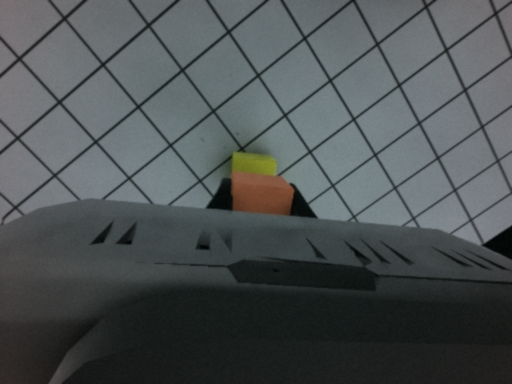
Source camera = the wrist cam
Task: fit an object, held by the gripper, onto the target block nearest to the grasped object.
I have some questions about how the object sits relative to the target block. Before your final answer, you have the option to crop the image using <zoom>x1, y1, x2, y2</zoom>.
<zoom>210, 130, 330, 250</zoom>
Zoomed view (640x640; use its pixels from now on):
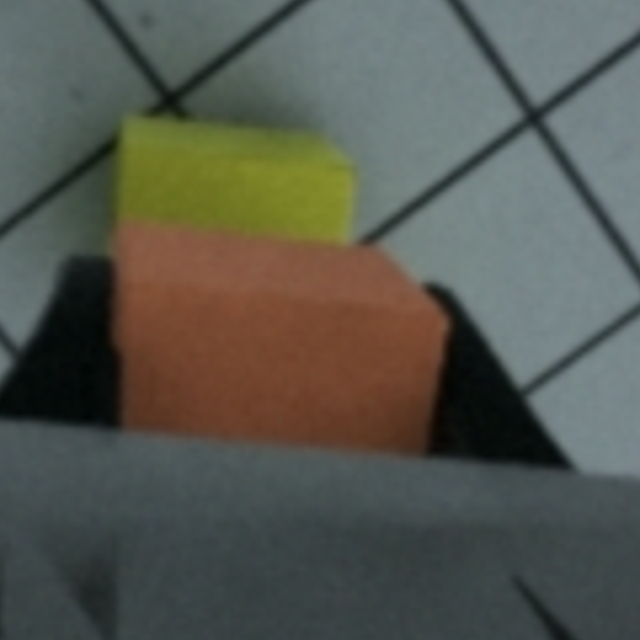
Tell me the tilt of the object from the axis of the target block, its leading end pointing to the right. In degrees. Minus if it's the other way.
-2
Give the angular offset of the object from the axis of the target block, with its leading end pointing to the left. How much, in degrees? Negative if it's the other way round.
+2
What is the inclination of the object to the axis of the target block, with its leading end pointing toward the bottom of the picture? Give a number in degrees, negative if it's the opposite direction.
0
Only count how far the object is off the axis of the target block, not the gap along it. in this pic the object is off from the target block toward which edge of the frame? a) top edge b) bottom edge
b
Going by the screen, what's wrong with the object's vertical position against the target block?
It's low
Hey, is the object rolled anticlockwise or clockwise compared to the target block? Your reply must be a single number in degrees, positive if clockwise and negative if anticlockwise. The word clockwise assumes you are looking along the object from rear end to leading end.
+1
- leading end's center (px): (235, 360)
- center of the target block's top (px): (227, 273)
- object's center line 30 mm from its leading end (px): (263, 440)
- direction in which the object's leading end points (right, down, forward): [-0.11, -0.27, 0.96]
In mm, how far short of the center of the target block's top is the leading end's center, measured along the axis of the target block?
Hard to tell from nearly end-on: roughly 13 to 35 mm. A side view would help.
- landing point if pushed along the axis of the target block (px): (222, 309)
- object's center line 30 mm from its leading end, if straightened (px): (255, 439)
